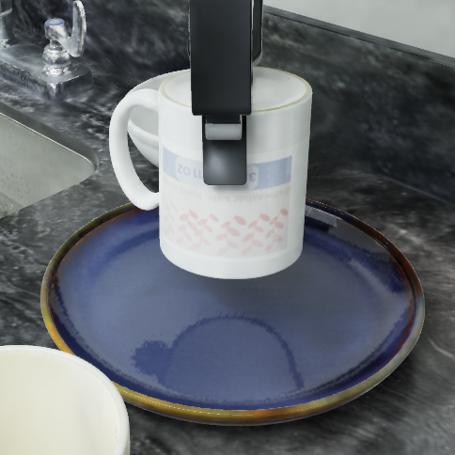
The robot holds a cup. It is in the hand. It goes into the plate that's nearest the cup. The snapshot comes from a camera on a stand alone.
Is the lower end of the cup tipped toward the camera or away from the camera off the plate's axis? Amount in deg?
6° toward
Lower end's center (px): (230,244)
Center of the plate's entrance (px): (227,280)
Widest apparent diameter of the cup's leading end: 142 px
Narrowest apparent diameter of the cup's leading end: 66 px
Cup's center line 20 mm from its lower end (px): (231,213)
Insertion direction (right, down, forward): [0.07, 0.85, 0.52]
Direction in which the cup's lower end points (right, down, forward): [0.04, 0.90, 0.43]
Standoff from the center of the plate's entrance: 24.8 mm
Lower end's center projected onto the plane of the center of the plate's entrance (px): (229,279)
